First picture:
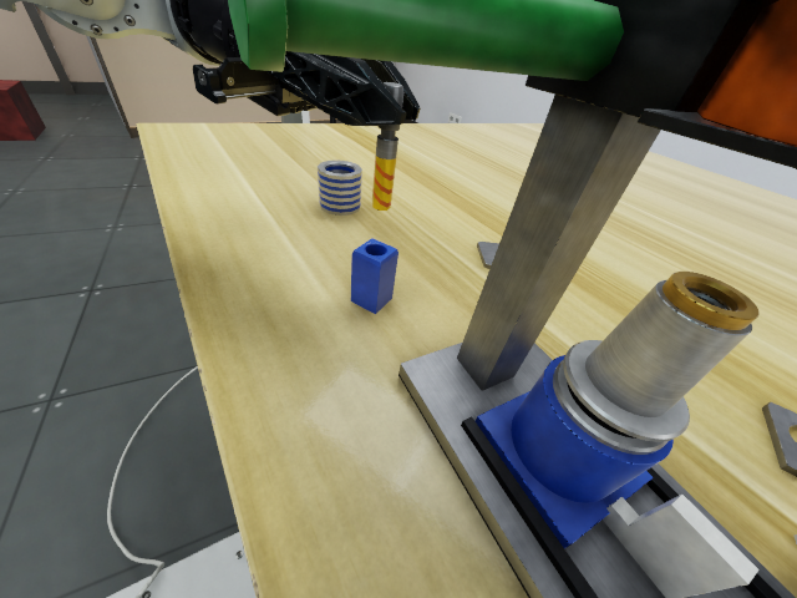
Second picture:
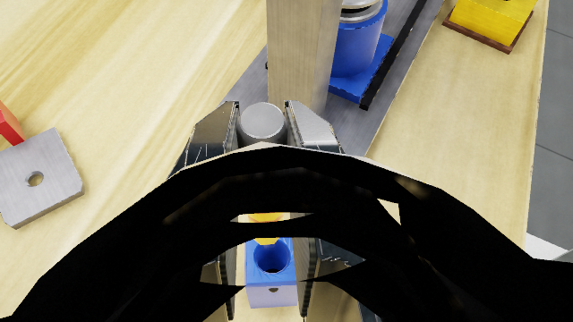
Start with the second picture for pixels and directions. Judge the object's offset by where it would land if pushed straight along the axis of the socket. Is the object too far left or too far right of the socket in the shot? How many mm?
Left, 1.9 mm
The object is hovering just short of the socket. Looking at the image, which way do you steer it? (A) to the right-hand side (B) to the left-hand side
A
